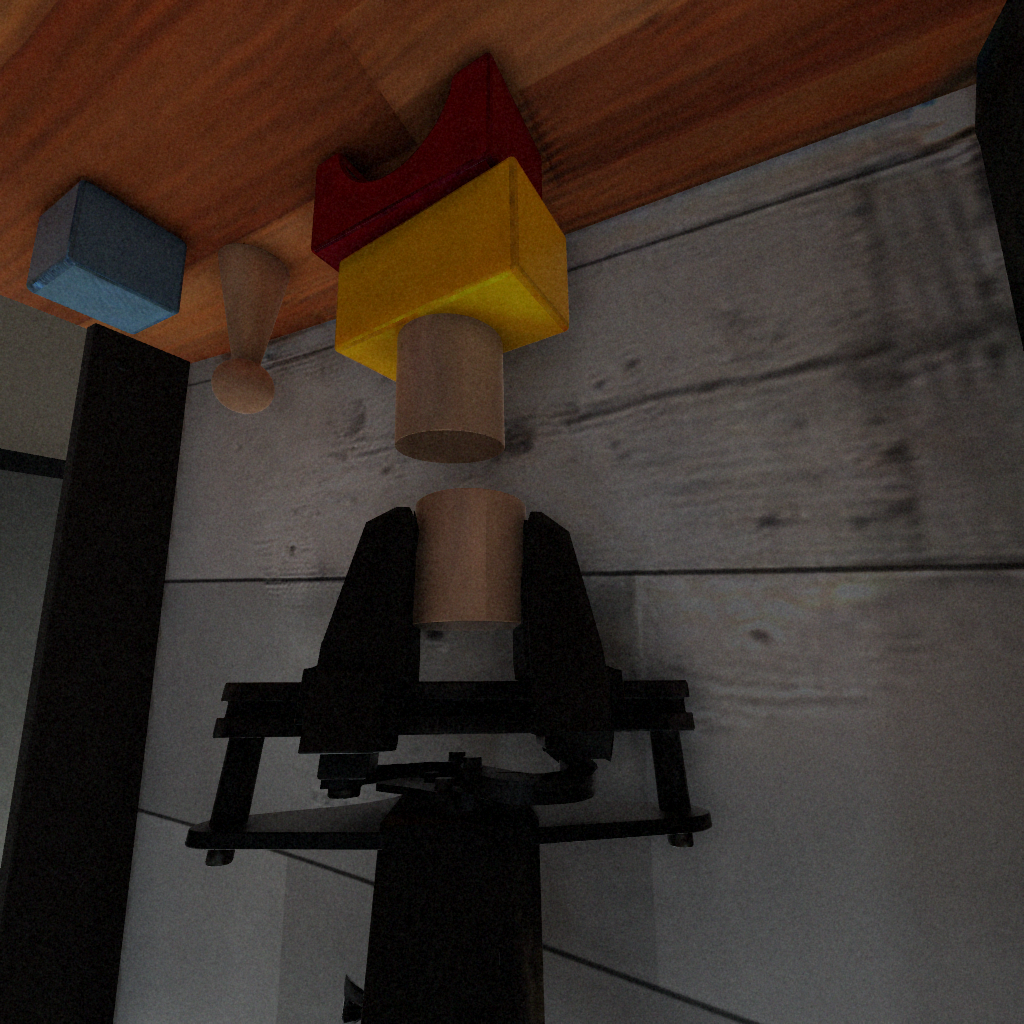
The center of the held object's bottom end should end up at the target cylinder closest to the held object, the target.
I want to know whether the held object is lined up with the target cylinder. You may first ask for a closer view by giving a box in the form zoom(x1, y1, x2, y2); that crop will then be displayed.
zoom(310, 400, 660, 750)
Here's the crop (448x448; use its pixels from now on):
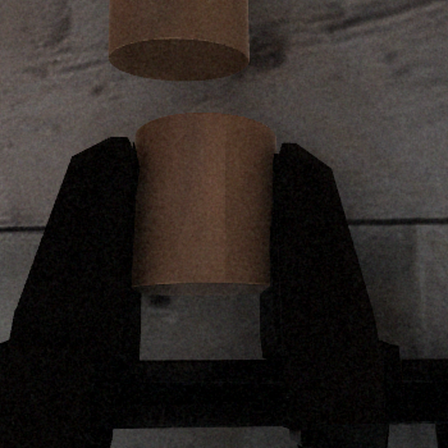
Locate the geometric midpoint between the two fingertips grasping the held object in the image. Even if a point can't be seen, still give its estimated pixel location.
(206, 164)
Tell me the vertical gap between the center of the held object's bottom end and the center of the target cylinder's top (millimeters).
15 mm
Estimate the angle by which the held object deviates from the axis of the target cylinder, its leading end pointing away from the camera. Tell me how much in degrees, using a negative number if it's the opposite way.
10.0
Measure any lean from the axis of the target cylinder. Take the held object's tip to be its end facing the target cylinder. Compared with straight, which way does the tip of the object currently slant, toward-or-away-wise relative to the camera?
Away from the camera
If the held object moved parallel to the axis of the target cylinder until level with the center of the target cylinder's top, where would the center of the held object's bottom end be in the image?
(206, 67)
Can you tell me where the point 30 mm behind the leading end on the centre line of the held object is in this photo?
(203, 288)
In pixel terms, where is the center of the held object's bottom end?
(206, 138)
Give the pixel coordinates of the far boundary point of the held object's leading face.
(204, 159)
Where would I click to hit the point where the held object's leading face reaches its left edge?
(135, 136)
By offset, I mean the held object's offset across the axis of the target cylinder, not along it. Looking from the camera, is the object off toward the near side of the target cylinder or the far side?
Far side
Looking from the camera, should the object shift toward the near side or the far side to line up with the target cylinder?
Near side
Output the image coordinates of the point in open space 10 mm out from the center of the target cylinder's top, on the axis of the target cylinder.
(179, 110)
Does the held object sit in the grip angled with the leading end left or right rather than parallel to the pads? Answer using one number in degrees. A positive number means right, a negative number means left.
-0.8
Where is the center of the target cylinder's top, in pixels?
(179, 63)
